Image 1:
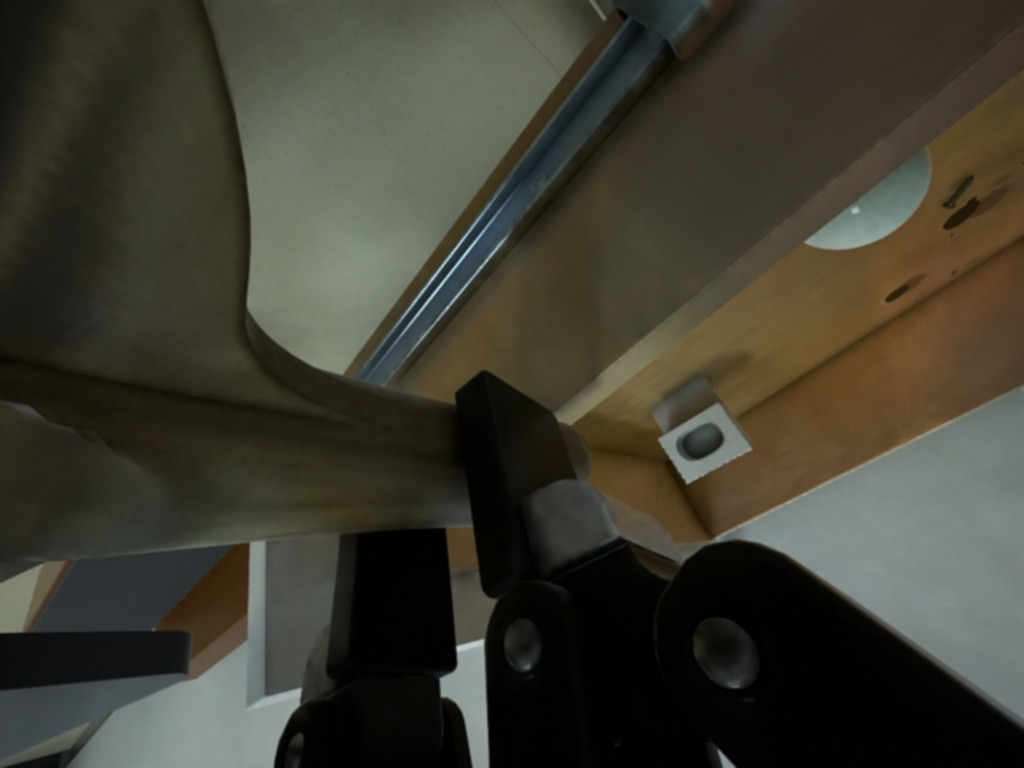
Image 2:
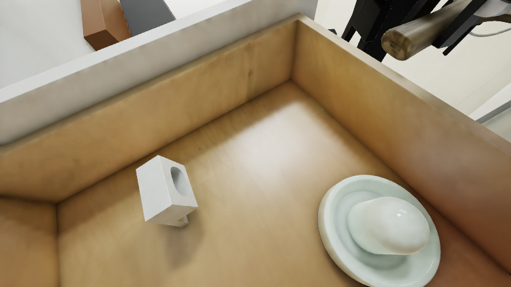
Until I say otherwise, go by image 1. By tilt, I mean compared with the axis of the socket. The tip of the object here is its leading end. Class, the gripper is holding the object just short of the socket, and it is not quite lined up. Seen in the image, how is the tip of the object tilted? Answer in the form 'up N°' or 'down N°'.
down 7.7°
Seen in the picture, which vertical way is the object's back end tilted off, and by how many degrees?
Up, 7.7°
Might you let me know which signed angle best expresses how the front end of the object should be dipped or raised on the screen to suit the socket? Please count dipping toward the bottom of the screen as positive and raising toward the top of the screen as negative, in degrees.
-7.7°
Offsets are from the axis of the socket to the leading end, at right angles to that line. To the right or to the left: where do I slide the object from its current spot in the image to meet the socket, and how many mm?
To the left, 3 mm
